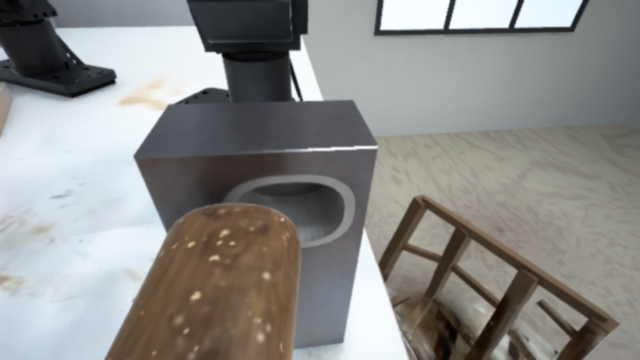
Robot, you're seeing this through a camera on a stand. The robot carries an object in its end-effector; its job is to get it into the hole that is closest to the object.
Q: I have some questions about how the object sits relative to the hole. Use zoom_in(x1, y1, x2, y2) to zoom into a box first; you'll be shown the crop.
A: zoom_in(60, 30, 390, 360)
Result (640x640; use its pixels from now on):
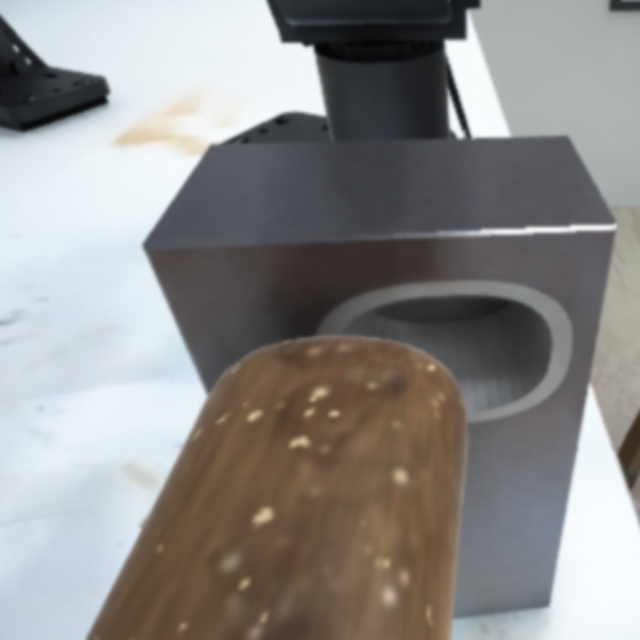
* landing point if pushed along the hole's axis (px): (356, 354)
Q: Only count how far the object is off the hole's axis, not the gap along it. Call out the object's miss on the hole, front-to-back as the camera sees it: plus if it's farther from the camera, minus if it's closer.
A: -1.4 mm
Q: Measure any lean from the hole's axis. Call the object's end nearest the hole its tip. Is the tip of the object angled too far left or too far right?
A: Too far right
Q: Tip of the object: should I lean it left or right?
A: Left.
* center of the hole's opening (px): (447, 360)
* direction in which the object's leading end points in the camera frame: [-0.04, -0.53, 0.85]
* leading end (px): (352, 387)
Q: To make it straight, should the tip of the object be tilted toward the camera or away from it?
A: The tip should be tilted 5° toward the camera.
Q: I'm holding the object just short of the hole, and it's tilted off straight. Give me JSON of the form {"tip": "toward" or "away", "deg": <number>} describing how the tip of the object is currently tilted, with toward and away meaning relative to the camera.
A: {"tip": "away", "deg": 5}
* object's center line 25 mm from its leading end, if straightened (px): (332, 573)
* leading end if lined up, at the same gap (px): (449, 393)
